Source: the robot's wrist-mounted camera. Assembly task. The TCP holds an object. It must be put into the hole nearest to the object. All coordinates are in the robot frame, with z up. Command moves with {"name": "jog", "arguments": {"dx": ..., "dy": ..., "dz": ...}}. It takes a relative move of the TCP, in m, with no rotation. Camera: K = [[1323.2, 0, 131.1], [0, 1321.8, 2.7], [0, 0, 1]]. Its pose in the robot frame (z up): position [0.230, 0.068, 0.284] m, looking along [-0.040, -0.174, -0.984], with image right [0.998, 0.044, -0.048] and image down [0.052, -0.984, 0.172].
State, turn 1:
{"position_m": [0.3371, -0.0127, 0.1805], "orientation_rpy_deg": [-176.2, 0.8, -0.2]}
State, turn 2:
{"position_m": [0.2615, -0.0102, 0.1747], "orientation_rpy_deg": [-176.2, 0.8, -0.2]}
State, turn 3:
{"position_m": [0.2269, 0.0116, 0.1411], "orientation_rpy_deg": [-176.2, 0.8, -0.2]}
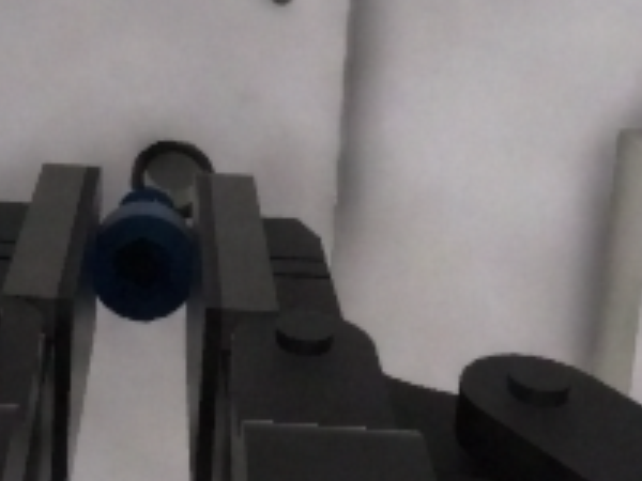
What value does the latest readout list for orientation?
[-176.2, 0.8, -0.2]
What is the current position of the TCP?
[0.2269, 0.0116, 0.1411]
